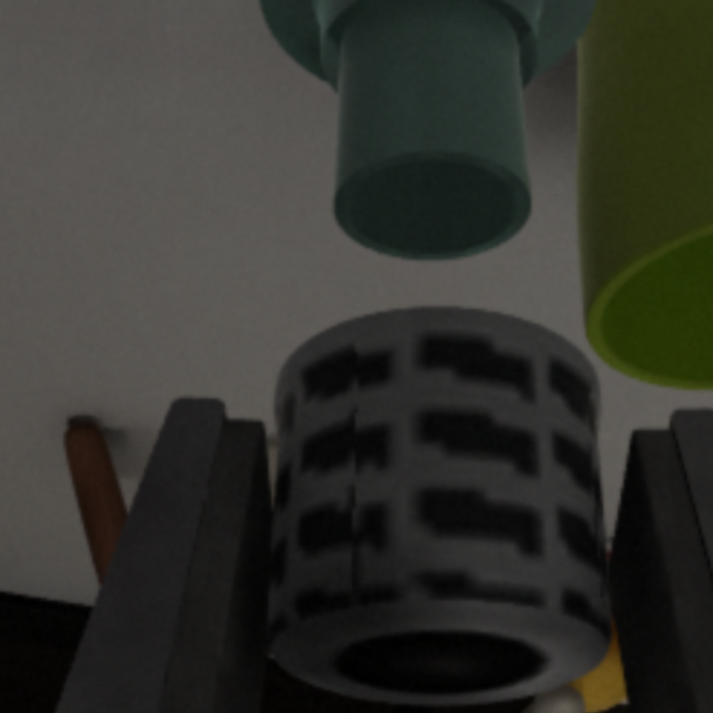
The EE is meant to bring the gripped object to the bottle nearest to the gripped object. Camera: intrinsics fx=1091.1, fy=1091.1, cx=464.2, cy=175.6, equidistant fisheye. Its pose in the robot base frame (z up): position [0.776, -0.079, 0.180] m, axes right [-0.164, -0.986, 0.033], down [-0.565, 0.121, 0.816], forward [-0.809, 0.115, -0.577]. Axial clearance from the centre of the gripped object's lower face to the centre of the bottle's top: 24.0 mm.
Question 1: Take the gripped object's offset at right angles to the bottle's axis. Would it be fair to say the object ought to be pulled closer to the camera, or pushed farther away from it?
pushed
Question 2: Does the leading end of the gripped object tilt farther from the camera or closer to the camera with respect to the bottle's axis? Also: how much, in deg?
Farther, 8°
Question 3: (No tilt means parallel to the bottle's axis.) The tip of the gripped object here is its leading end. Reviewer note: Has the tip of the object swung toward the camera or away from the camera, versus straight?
The tip has swung 8° away from the camera.
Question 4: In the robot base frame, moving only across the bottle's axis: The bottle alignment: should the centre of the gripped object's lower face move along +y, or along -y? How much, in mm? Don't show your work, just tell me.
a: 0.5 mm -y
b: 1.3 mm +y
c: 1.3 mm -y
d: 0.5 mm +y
b
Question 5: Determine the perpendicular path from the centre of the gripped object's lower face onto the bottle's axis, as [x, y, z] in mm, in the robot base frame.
[-6.7, 1.3, 0.0]
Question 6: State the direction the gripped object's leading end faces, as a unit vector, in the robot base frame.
[-0.15, 0.01, -0.99]
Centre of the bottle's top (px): x=432, y=210
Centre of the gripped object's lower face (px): x=437, y=402
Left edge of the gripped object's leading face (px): x=276, y=402
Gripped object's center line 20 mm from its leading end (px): x=439, y=625
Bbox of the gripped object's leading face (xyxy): [276, 305, 598, 477]
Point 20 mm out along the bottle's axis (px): x=436, y=392
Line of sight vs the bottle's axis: 57°
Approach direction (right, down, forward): [-0.03, -0.82, 0.58]
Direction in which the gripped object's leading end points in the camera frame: [-0.02, -0.72, 0.69]
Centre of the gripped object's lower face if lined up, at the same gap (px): x=437, y=432
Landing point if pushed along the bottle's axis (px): x=432, y=170
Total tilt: 8°
